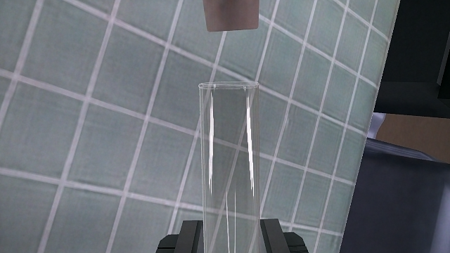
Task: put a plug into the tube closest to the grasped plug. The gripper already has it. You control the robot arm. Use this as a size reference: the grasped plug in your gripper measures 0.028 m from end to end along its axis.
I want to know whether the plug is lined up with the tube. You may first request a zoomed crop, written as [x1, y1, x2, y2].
[180, 0, 300, 120]
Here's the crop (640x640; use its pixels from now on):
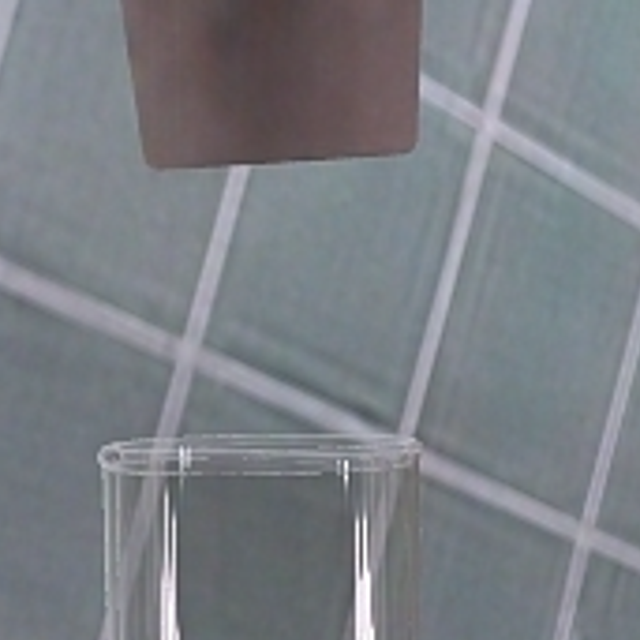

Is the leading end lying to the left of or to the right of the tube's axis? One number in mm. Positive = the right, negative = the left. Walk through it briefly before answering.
Leading end at (281, 162), tube at (260, 443)
Gap along the axis ≈ 16.1 mm
Pushed straight in, it lands at (286, 448)
Its miss has a component of 25.5 px to the right
Scale that way ≈ 17.04 px/mm
Offset = 25.5 / 17.04 = 1.5 mm
Answer: 1.5

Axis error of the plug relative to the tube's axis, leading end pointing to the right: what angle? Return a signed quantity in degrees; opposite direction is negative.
2

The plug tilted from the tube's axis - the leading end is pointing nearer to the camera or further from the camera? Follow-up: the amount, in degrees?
Further, 4°
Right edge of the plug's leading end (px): (419, 153)
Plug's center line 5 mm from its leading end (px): (275, 71)
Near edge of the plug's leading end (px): (282, 163)
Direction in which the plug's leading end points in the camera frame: [0.06, 0.97, 0.22]
